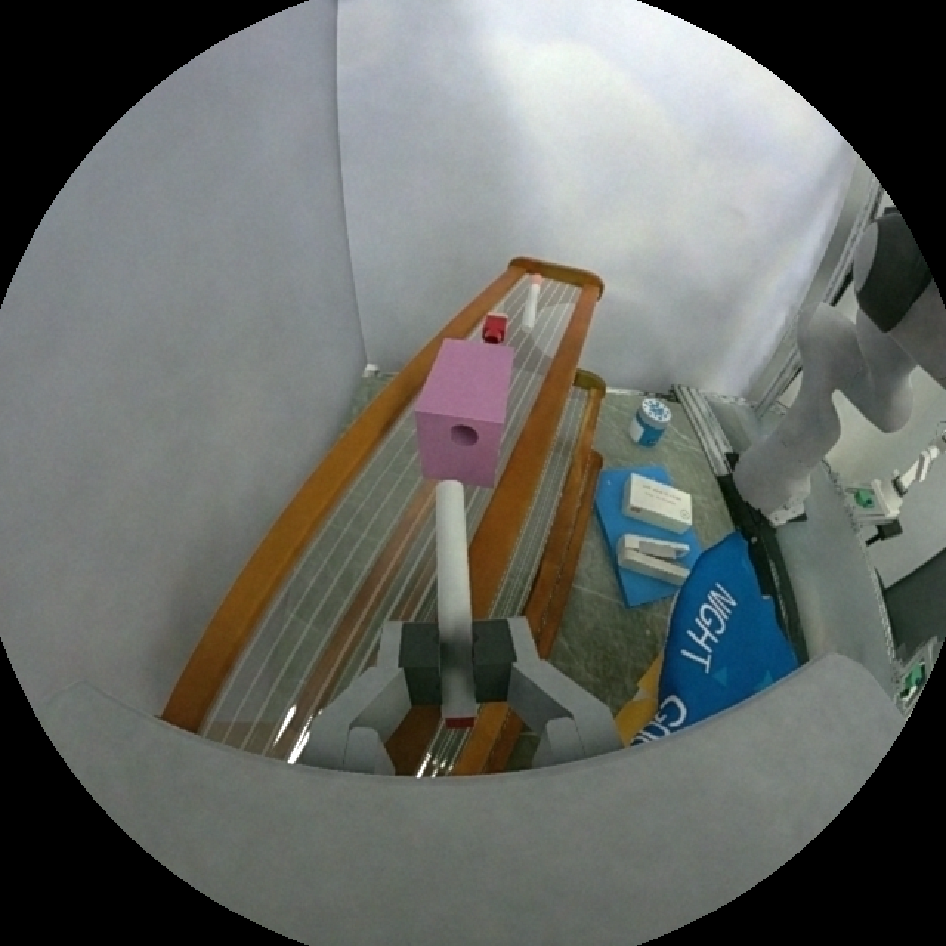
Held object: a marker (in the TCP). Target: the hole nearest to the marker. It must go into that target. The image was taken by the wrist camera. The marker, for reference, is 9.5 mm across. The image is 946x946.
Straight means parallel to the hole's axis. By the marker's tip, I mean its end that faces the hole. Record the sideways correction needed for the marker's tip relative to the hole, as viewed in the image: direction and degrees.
Right, 12°
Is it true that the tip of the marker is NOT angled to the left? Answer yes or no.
no
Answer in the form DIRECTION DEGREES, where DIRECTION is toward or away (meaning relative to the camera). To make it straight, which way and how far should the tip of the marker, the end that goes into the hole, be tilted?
toward 4
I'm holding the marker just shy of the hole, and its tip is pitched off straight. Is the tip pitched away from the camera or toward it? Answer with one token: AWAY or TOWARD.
AWAY
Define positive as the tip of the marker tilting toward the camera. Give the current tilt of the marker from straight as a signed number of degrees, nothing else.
-4
